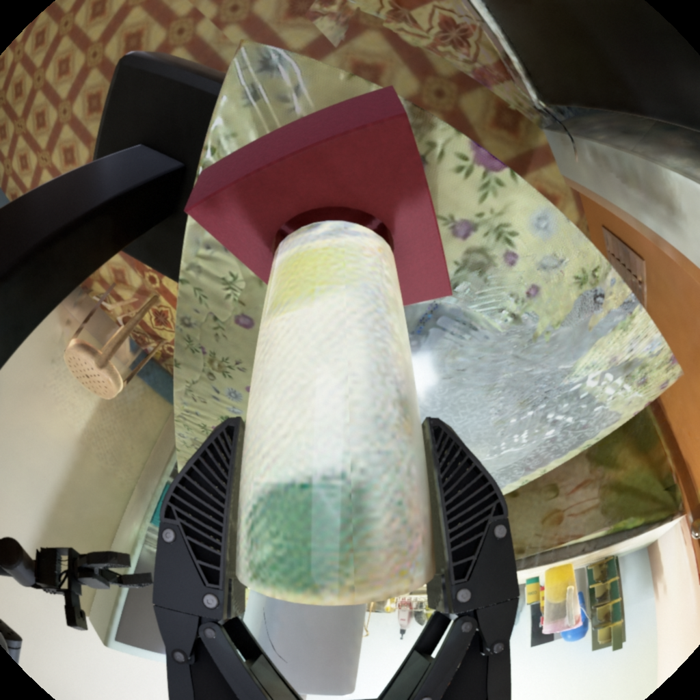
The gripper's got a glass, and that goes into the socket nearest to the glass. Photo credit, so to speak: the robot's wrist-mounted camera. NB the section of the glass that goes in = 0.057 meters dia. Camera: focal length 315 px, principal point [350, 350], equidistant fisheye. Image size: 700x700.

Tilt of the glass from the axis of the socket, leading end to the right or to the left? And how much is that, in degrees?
Right, 2°
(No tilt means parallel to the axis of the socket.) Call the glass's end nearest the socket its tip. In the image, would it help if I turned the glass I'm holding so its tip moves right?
No
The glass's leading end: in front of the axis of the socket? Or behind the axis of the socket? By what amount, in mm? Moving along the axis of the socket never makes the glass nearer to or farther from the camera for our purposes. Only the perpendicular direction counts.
Behind, 1.0 mm
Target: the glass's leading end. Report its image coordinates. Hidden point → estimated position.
[333, 261]
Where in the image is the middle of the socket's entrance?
[333, 252]
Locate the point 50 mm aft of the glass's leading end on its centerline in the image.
[333, 360]
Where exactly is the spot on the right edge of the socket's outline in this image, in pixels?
[393, 251]
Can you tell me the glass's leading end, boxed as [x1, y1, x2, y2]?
[277, 219, 390, 293]
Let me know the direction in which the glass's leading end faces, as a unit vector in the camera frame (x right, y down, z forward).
[-0.02, -0.91, 0.41]
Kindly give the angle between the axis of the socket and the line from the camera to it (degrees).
49°
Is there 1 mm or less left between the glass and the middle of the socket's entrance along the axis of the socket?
No
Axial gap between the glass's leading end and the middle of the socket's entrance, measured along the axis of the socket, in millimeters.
4.6 mm
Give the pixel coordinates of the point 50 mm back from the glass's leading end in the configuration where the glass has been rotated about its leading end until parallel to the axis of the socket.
[337, 361]
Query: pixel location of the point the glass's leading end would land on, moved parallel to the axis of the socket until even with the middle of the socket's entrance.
[333, 253]
